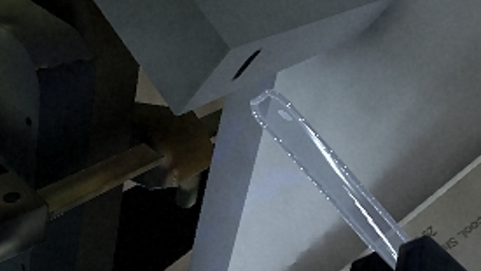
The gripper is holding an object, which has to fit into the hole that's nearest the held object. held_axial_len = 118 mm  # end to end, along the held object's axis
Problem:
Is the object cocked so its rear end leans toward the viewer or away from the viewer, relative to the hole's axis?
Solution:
Away
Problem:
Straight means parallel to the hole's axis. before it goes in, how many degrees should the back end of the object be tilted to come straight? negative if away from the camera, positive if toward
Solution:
+19°
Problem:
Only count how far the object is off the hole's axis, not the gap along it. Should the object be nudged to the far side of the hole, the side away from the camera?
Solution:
Yes
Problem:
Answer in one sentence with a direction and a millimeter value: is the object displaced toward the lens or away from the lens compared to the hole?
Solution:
It is displaced 5.9 mm toward the lens.
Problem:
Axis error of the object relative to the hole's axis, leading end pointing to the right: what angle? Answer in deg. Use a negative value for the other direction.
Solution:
-4
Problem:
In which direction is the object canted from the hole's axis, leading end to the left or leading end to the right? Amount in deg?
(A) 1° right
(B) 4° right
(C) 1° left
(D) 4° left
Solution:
D
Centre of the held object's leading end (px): (257, 95)
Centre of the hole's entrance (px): (245, 65)
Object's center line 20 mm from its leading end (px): (317, 162)
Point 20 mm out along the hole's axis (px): (297, 134)
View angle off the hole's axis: 74°
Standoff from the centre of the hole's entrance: 8.7 mm
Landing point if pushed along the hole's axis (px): (234, 64)
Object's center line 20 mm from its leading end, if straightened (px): (314, 170)
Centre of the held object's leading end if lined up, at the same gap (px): (267, 94)
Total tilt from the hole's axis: 20°
